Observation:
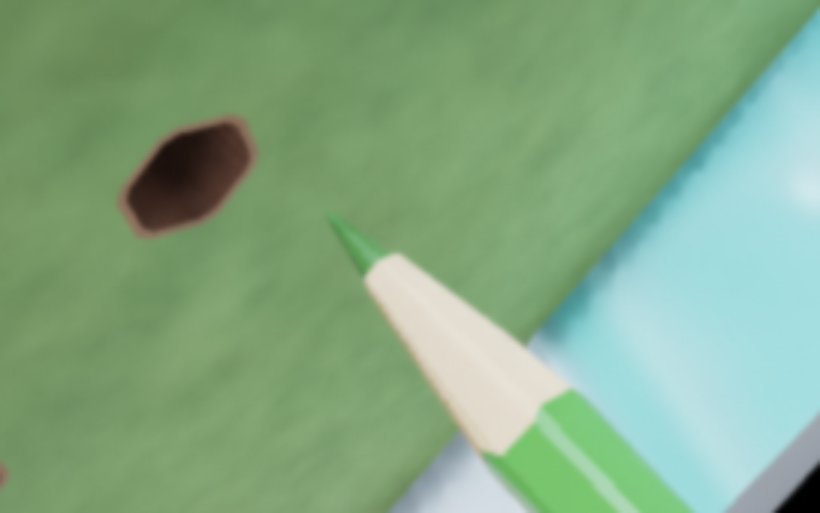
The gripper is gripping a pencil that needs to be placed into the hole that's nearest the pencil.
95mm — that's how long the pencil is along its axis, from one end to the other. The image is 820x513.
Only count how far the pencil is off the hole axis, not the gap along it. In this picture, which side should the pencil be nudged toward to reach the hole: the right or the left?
It should be nudged toward the left.
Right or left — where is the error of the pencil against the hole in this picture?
Right
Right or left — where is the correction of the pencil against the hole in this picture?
Left
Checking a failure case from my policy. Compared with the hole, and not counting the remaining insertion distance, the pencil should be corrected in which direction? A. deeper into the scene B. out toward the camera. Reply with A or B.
B
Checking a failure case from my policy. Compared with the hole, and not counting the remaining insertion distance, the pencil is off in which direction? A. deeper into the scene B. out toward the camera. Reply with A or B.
A
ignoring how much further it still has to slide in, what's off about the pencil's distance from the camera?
it's too far
